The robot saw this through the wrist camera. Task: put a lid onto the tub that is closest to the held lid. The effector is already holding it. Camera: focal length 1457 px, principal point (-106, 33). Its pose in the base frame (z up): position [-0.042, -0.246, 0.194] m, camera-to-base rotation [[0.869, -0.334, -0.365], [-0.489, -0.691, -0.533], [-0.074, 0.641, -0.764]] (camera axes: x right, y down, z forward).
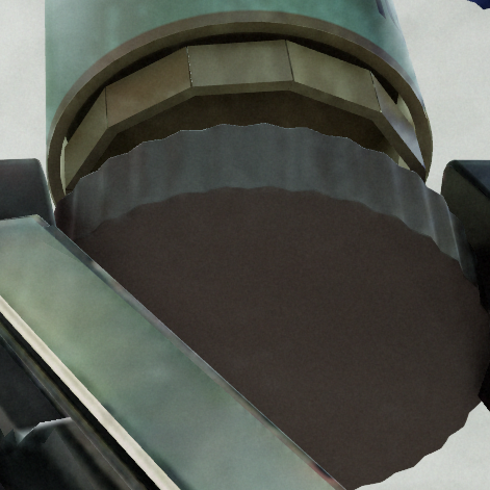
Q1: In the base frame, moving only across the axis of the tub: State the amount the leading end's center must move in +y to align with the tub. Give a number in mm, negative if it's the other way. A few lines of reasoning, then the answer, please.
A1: Move right ≈ 0.7 mm, along [0.96, -0.26, 0.00]
Move away from the camera ≈ 2.0 mm, along [-0.26, -0.96, 0.00]
y: 0.7 × -0.26 + 2.0 × -0.96 = -2.1 mm
So: -2.1

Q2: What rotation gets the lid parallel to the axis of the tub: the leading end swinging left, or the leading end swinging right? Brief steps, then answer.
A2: Leading end at (247, 292)
10 mm back along its center line: (251, 360)
If it were straight, that would be at (258, 365)
The difference has a component of 5.7 px left
At about 9.62 px/mm, that's 5.7 / 9.62 = 0.6 mm
Its back end leans asin(0.6 / 10) = 3° that way, so its leading end points right
So: Left

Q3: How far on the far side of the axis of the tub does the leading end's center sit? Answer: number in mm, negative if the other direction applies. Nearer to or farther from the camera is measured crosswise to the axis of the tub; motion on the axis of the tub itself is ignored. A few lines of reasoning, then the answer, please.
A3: Leading end at (247, 292), tub at (242, 214)
Gap along the axis ≈ 13.6 mm
Pushed straight on, it lands at (234, 203)
Its miss has a component of 11.3 px towards the camera
Scale that way ≈ 5.77 px/mm
Offset = 11.3 / 5.77 = 2.0 mm
So: -2.0

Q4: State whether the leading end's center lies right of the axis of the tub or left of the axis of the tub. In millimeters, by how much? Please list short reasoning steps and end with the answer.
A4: Leading end at (247, 292), tub at (242, 214)
Gap along the axis ≈ 13.6 mm
Pushed straight on, it lands at (234, 203)
Its miss has a component of 6.1 px left
Scale that way ≈ 8.59 px/mm
Offset = 6.1 / 8.59 = 0.7 mm
So: 0.7 mm left

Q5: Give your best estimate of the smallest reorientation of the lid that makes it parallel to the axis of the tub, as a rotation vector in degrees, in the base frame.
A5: [6, 2, 0]

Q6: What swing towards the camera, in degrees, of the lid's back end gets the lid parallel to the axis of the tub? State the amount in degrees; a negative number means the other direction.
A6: -5

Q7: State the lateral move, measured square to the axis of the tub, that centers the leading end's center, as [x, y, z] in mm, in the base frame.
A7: [0.2, -2.1, 0.0]
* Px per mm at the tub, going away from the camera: 5.7
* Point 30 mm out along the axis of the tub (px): (273, 426)
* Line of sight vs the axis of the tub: 47°
